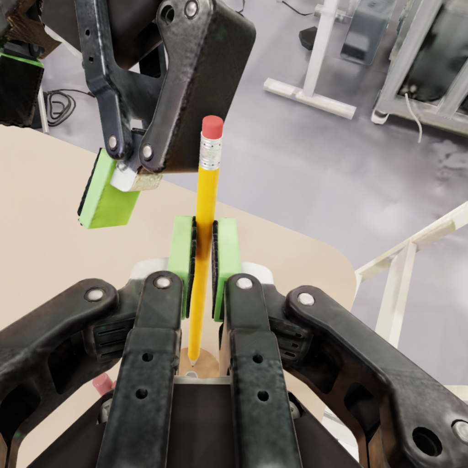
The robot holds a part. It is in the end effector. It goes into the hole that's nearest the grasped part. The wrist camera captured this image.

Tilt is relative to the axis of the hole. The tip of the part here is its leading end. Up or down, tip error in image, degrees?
Down 11.0°
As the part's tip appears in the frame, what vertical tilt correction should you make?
Tip tilted up
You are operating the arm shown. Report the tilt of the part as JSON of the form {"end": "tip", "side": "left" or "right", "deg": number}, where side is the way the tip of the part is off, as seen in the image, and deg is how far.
{"end": "tip", "side": "left", "deg": 2.9}
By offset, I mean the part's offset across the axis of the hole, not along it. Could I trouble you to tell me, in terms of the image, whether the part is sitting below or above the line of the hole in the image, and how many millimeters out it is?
Above, 7.0 mm
